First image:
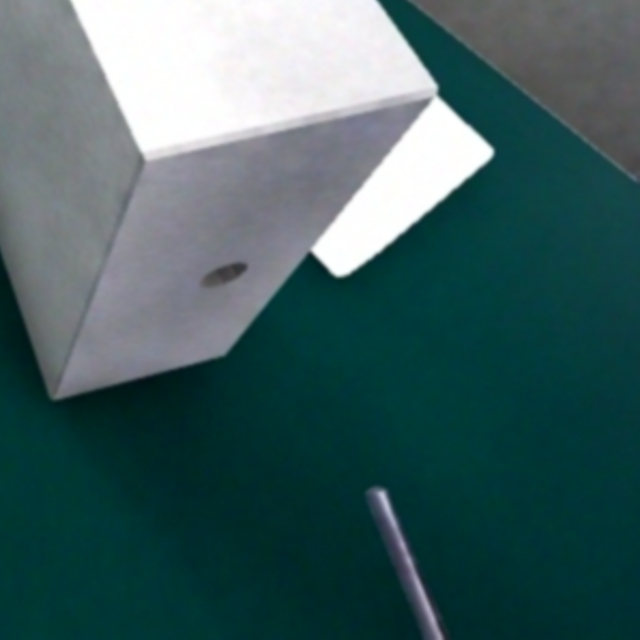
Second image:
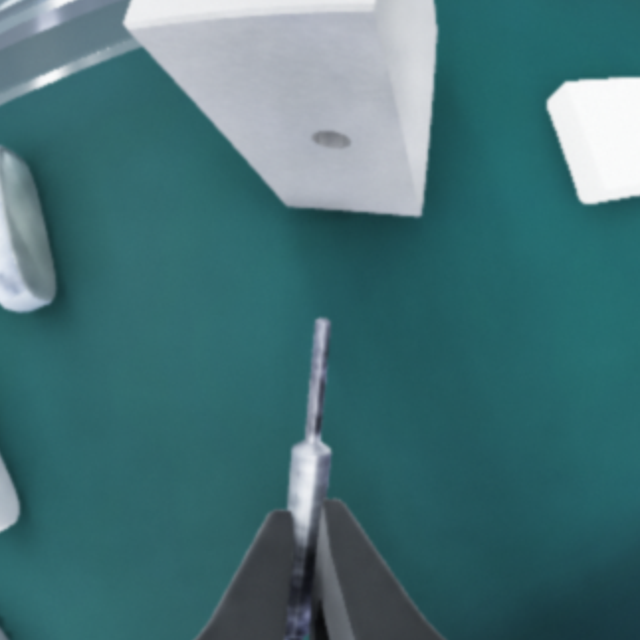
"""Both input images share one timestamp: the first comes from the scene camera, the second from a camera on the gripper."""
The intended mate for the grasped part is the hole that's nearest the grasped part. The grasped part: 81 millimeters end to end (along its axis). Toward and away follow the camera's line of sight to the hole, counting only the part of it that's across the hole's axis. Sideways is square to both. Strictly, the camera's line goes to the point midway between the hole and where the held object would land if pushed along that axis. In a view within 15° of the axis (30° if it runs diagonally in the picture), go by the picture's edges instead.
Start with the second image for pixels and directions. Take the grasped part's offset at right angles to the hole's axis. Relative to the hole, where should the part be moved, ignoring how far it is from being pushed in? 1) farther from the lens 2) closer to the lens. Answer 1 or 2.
1
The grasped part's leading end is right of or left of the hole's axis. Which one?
right
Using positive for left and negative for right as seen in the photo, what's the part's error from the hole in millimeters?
-3 mm
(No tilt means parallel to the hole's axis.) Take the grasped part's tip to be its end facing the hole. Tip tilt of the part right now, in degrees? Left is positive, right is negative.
+4.0°
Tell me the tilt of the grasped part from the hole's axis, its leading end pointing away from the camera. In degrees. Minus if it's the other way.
-10.8
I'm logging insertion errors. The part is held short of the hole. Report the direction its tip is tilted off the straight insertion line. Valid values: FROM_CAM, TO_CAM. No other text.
TO_CAM
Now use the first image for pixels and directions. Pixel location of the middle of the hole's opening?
(223, 275)
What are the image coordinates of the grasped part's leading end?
(373, 487)
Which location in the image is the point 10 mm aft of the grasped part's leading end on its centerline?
(414, 585)
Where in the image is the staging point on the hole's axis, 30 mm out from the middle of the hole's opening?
(338, 515)
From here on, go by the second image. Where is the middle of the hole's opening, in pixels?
(331, 139)
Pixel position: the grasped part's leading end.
(323, 318)
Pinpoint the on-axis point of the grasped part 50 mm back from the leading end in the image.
(294, 624)
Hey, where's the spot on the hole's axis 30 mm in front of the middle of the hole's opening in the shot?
(302, 328)
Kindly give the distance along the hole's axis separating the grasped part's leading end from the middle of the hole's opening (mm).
29 mm
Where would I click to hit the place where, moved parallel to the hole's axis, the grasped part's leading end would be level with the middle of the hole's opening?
(350, 132)
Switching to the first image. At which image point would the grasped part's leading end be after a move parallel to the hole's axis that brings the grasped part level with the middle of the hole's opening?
(257, 258)
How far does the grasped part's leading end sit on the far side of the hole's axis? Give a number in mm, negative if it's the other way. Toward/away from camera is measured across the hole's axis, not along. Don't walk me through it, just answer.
-1
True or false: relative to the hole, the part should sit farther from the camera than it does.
True
